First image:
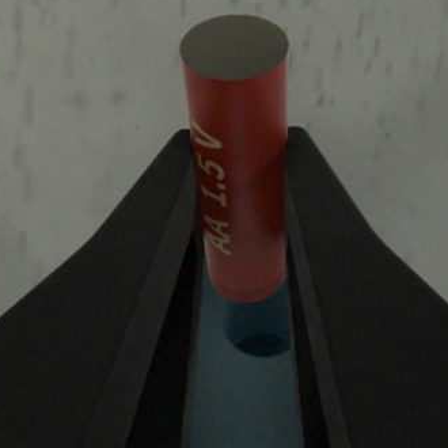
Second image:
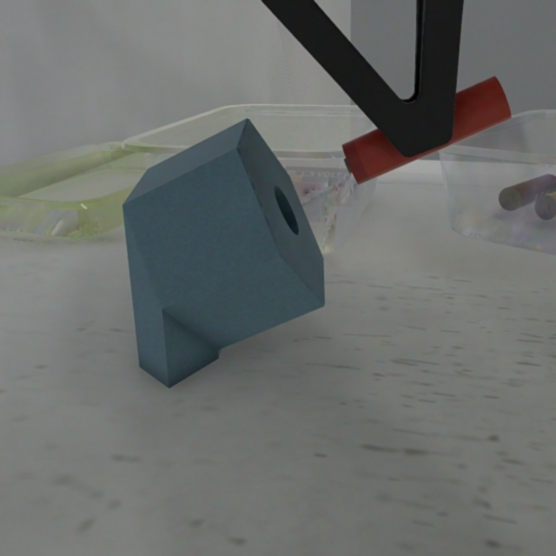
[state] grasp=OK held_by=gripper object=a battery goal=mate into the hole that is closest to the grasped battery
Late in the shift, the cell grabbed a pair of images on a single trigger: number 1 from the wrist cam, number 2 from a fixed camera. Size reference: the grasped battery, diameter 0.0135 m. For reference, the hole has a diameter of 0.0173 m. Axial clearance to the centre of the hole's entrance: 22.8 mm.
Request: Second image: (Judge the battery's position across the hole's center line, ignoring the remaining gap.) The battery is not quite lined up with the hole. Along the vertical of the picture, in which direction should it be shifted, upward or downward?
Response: Downward
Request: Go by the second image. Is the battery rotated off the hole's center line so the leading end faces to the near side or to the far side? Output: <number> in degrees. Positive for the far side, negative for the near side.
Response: -1
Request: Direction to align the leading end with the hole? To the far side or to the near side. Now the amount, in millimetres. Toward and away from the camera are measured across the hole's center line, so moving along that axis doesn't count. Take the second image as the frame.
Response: 2.1 mm to the near side
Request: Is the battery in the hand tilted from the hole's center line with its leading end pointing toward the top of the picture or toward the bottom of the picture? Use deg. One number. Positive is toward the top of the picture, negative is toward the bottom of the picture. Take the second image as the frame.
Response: 1
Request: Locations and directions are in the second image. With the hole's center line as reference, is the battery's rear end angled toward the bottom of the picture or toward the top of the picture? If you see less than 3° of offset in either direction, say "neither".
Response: neither
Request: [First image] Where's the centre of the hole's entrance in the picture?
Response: [263, 316]
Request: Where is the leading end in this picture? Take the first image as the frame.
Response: [247, 272]
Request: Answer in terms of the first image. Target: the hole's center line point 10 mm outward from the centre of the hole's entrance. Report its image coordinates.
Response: [263, 290]
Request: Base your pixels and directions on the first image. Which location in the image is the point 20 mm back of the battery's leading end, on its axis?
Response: [243, 198]
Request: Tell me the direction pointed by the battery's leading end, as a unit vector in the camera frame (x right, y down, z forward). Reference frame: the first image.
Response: [0.04, 0.73, 0.69]
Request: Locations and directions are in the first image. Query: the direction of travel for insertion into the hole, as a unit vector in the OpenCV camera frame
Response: [0.03, 0.71, 0.70]
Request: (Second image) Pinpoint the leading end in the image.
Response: [346, 166]
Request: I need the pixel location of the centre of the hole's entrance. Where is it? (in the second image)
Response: [286, 210]
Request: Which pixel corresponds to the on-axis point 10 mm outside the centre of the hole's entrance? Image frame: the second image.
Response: [314, 197]
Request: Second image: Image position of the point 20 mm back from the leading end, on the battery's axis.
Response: [407, 139]
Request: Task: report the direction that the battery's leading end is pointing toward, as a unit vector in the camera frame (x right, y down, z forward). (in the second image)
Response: [-0.90, 0.37, 0.24]
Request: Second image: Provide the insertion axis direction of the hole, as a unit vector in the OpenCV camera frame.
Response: [-0.89, 0.38, 0.25]
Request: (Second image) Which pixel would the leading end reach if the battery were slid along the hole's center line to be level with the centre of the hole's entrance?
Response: [281, 196]
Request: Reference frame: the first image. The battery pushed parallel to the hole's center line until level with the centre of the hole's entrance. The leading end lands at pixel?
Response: [250, 335]
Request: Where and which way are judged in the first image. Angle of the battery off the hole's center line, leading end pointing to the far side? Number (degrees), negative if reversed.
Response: -1
